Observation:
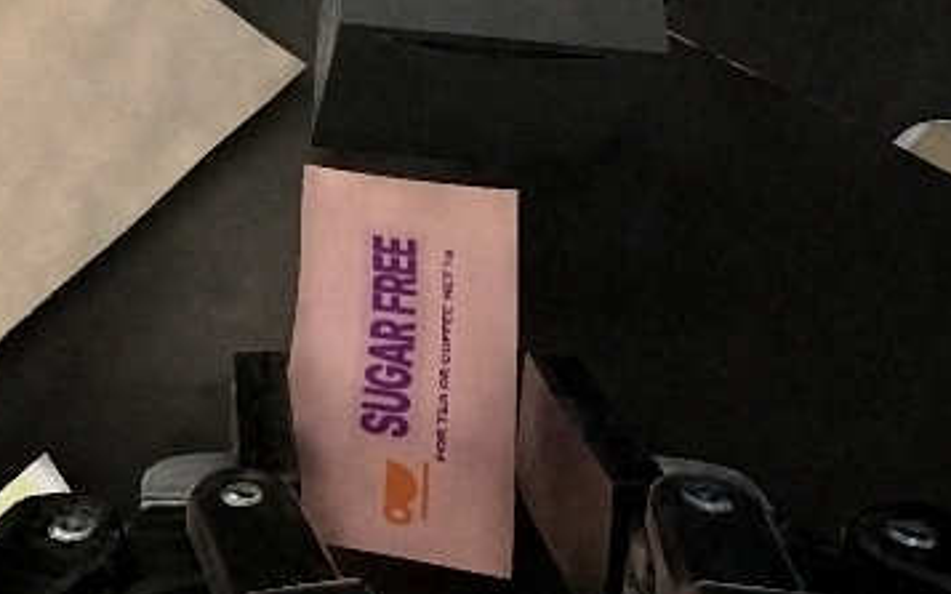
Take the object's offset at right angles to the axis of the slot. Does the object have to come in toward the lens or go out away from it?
in
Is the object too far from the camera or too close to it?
Too far from the camera, by 1 mm.
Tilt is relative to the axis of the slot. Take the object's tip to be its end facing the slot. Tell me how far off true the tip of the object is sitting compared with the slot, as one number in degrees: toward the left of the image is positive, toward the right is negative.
-2°
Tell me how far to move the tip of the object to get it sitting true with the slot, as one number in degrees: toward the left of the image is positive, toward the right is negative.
2°
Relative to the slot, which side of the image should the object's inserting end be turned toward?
Left
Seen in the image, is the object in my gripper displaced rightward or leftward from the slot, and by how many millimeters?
Leftward, 14 mm
